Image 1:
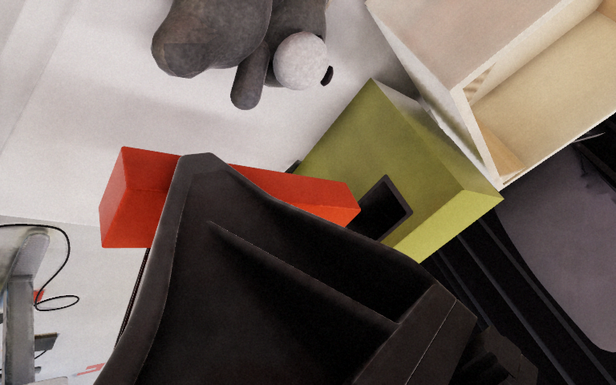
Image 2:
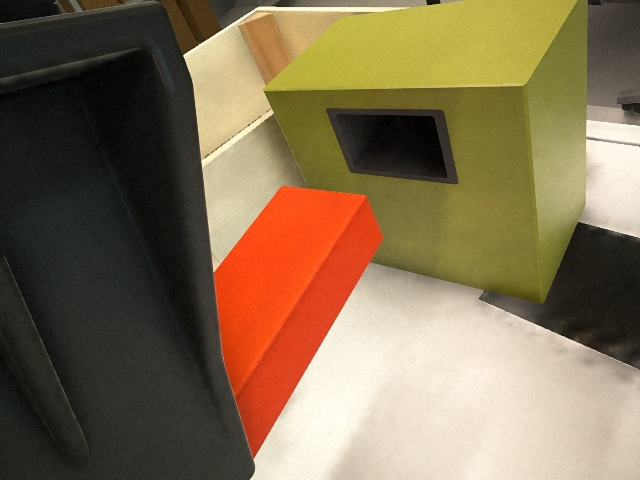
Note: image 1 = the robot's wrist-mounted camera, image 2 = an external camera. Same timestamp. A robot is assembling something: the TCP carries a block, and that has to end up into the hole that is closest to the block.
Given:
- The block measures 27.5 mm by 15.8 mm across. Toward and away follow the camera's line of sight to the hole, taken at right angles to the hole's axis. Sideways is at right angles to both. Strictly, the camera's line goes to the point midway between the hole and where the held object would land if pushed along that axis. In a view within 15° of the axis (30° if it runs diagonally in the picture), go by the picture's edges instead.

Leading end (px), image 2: (331, 210)
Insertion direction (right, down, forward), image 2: [0.54, -0.70, 0.48]
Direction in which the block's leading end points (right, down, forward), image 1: [0.75, 0.09, 0.65]
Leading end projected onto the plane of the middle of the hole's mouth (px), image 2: (386, 141)
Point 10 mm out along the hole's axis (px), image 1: (360, 216)
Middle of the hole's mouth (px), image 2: (390, 145)
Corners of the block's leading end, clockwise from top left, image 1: (346, 181), (362, 210), (324, 247), (311, 220)
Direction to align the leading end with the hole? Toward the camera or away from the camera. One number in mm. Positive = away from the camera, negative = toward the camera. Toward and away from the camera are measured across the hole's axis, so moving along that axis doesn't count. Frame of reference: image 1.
+1.6
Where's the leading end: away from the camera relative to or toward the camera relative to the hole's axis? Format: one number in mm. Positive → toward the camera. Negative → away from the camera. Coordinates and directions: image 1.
+1.6
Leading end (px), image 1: (335, 215)
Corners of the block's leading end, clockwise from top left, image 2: (281, 184), (367, 193), (385, 238), (303, 224)
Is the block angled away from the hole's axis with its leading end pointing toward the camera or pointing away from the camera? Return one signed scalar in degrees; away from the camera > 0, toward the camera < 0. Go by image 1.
-3
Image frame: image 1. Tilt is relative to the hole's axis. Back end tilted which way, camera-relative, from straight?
Away from the camera.
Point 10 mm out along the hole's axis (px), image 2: (374, 166)
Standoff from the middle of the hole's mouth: 30.8 mm
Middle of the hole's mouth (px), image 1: (372, 217)
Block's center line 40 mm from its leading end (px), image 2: (247, 334)
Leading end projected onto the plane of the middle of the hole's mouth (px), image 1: (375, 218)
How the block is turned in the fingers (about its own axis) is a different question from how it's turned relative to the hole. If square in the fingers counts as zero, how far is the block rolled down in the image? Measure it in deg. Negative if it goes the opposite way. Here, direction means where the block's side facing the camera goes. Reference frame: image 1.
+7
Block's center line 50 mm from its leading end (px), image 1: (236, 208)
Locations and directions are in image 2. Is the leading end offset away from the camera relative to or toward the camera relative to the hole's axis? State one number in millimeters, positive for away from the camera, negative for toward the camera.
-0.3
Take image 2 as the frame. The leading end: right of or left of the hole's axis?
Left
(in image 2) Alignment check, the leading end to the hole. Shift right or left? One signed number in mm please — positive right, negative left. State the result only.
+1.6
